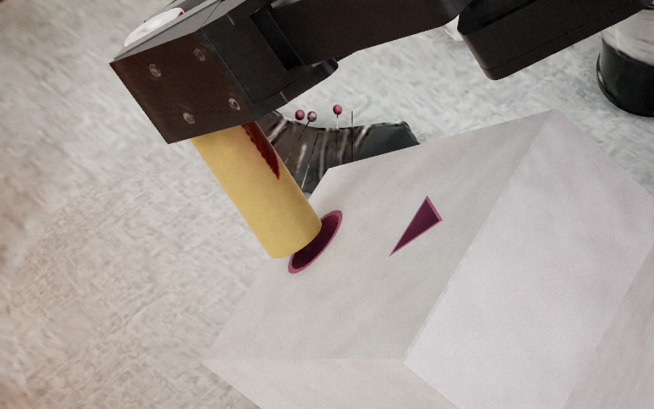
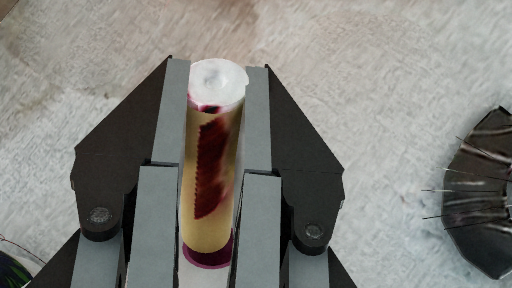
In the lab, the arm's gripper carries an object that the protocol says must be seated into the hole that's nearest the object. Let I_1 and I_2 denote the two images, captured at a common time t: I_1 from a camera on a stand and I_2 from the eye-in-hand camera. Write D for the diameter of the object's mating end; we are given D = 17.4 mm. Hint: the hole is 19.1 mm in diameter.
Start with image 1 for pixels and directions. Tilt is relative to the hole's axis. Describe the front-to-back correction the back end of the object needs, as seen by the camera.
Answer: Leaning away from the camera
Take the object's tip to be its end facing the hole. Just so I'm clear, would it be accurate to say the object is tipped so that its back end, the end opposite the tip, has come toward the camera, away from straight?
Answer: Yes
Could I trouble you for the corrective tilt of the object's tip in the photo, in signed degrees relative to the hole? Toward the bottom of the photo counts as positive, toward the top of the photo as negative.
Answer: -16°
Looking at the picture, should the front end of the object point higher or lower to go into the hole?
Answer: higher
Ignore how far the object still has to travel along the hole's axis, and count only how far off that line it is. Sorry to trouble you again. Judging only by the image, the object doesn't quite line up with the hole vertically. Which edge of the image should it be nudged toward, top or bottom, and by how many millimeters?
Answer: Top, 2.9 mm
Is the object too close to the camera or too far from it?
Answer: Too close
